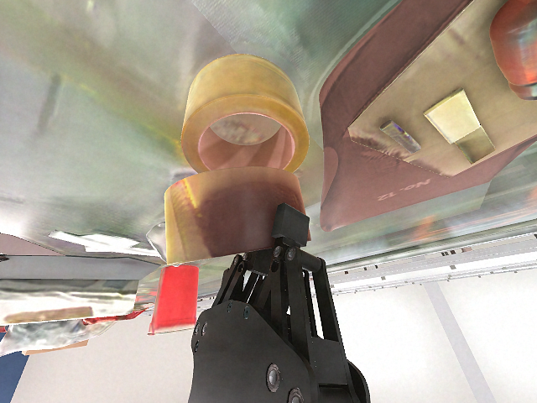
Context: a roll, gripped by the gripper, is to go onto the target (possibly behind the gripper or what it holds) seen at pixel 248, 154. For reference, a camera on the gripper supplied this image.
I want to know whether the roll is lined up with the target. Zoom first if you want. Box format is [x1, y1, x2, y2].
[130, 40, 440, 350]
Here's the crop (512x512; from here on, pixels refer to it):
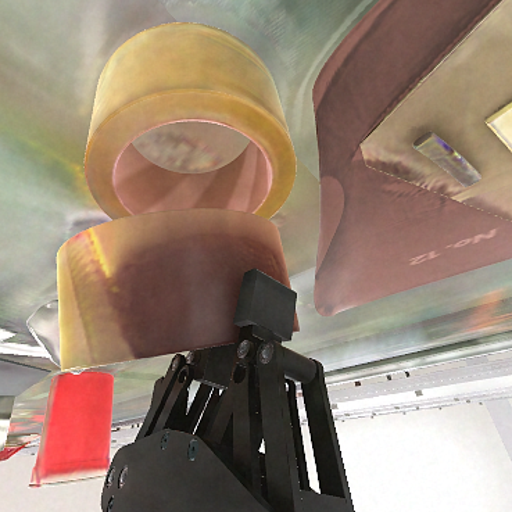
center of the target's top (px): (195, 189)
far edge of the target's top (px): (194, 245)
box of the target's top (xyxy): [84, 89, 296, 245]
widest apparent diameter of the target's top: 212 px
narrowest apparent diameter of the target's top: 155 px
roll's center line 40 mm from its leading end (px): (186, 338)
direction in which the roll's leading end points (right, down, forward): [-0.16, -0.96, 0.23]
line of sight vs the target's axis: 47°
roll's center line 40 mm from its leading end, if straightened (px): (176, 335)
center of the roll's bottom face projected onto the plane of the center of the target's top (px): (174, 195)
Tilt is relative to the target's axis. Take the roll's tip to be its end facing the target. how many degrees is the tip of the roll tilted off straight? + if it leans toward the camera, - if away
+15°
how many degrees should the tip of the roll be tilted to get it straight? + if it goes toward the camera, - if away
-15°
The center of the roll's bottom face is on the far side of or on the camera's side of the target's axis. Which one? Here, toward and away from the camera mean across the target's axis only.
far side
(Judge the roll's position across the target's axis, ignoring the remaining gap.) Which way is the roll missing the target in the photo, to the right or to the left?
It's missing it to the left.
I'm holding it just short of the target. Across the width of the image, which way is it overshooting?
To the left.
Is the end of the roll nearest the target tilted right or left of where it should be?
left
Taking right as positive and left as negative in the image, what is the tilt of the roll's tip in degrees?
-5°
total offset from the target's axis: 11.8 mm
